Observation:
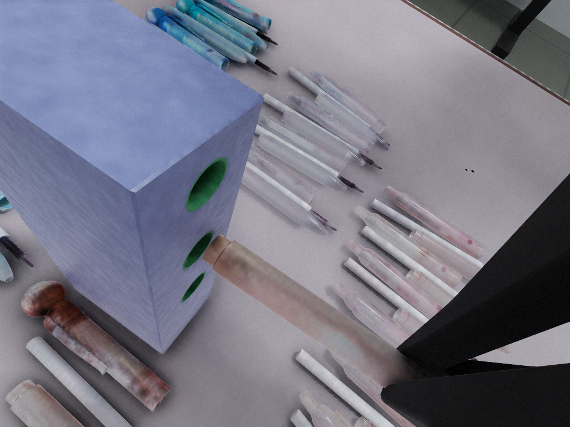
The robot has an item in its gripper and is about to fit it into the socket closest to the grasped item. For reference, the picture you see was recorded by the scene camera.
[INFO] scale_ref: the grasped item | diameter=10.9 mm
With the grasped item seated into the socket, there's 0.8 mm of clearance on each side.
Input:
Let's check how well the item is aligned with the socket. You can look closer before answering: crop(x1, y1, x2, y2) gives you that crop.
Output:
crop(150, 170, 340, 360)
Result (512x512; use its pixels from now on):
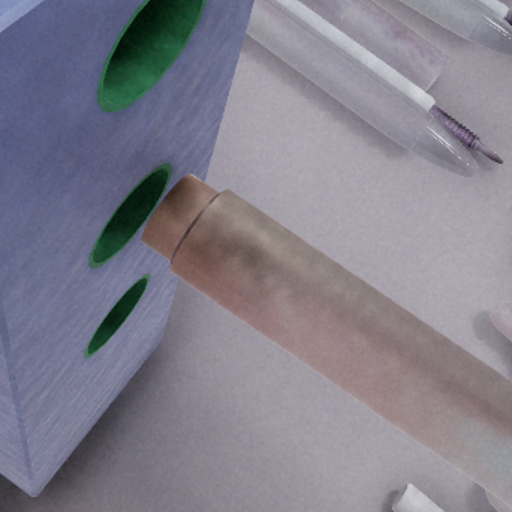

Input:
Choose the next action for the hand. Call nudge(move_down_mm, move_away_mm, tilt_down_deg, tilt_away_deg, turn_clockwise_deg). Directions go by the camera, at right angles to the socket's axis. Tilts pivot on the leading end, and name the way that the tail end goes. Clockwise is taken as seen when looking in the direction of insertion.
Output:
nudge(2.9, 0.2, 1, -1, 0)

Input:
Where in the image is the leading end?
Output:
(167, 207)

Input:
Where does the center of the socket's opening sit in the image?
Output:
(132, 215)

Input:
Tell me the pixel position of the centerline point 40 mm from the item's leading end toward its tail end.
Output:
(467, 412)

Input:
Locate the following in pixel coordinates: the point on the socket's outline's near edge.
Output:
(119, 207)

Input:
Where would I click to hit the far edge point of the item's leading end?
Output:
(173, 212)

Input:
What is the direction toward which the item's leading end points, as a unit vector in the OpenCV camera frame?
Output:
[-0.83, -0.55, 0.06]

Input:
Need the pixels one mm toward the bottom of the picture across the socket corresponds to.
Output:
9.3

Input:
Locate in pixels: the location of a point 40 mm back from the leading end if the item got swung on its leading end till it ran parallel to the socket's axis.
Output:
(467, 417)

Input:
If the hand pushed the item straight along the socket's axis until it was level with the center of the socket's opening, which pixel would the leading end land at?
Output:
(147, 193)
